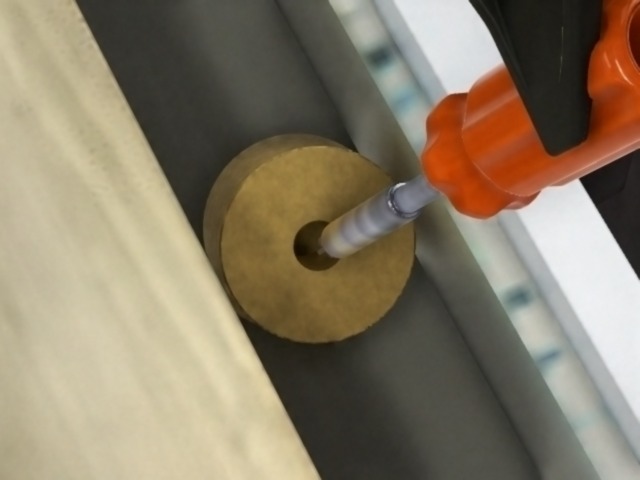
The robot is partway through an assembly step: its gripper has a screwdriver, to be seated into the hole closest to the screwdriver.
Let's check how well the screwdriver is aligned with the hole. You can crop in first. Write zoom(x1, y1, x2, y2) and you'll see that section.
zoom(260, 200, 380, 320)
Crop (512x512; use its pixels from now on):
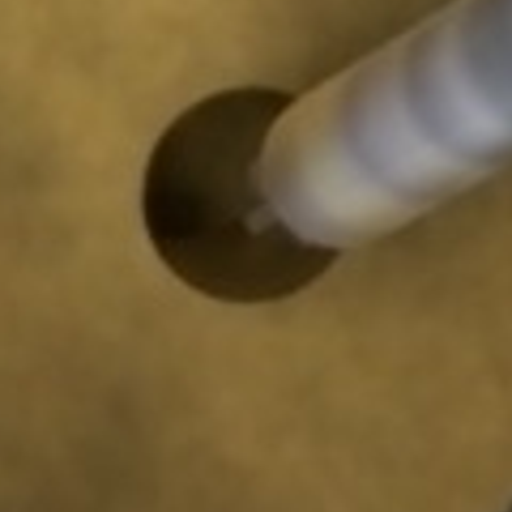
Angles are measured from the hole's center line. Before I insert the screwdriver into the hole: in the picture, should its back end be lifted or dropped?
Dropped
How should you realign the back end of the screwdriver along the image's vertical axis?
Tilt it down
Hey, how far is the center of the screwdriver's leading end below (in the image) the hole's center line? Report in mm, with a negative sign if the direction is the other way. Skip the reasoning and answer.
0
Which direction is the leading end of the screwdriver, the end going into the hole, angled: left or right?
left
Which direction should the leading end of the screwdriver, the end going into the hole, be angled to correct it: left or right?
right
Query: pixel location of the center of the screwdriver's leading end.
x=261, y=214
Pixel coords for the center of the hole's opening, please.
x=250, y=195
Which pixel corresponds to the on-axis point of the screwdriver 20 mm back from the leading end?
x=372, y=149
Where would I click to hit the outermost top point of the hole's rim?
x=250, y=87
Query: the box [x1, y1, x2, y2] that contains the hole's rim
[142, 87, 357, 303]
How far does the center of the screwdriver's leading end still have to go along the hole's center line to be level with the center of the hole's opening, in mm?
Can't tell exactly from nearly end-on: about 0 to 40 mm. A side view would help.
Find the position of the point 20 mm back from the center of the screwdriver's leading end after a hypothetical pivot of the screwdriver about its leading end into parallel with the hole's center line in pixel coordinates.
x=318, y=263
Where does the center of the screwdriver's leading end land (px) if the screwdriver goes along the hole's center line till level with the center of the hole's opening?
x=244, y=200
